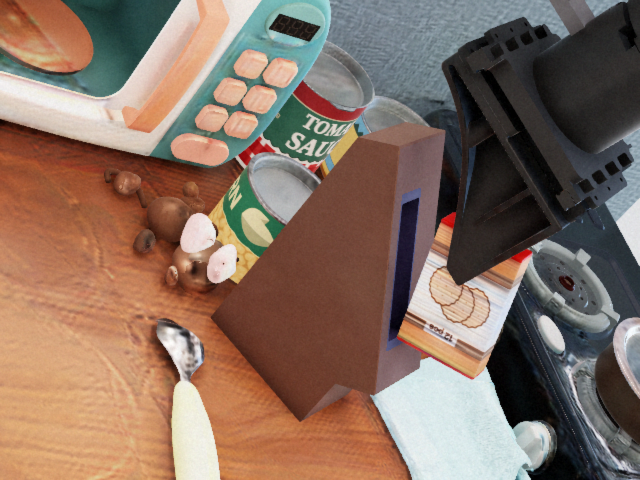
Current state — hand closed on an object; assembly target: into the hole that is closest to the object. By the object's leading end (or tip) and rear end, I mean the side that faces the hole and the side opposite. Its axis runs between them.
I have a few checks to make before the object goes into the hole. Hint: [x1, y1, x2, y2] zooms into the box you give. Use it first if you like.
[310, 150, 540, 380]
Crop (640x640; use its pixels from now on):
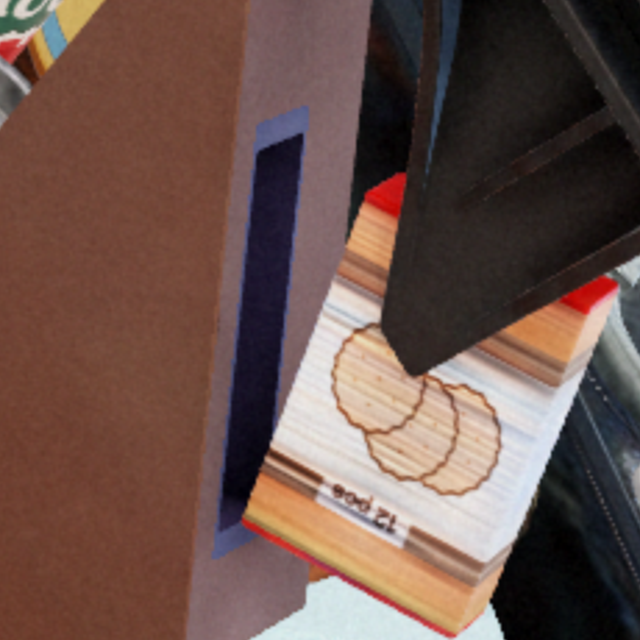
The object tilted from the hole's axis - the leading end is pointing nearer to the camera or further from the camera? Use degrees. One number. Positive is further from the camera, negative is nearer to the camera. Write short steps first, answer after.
If it were straight, the object would be seen about 65° from end-on
It's seen about 75° from end-on
Its rear end leans 75 - 65 = 10° further from the camera, so its leading end points nearer to the camera
Answer: -10
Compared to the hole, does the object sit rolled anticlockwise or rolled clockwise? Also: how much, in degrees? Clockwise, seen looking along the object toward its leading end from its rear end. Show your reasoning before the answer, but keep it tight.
Across its leading end, its midline runs from (256, 512) to (383, 179)
Matched to the hole, that would run from (254, 513) to (384, 178)
So it's rolled about 1° anticlockwise
Answer: 1 degree anticlockwise
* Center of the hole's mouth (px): (260, 333)
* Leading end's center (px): (318, 349)
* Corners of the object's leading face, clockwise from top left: (365, 190), (400, 169), (273, 499), (237, 525)
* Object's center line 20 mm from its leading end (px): (408, 397)
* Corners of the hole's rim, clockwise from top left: (256, 151), (304, 131), (264, 508), (217, 534)
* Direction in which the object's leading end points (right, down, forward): [-0.83, -0.45, 0.33]
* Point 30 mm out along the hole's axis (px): (398, 370)
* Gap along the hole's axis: 12.6 mm
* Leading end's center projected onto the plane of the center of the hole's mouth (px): (261, 333)
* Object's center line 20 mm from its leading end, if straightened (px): (411, 373)
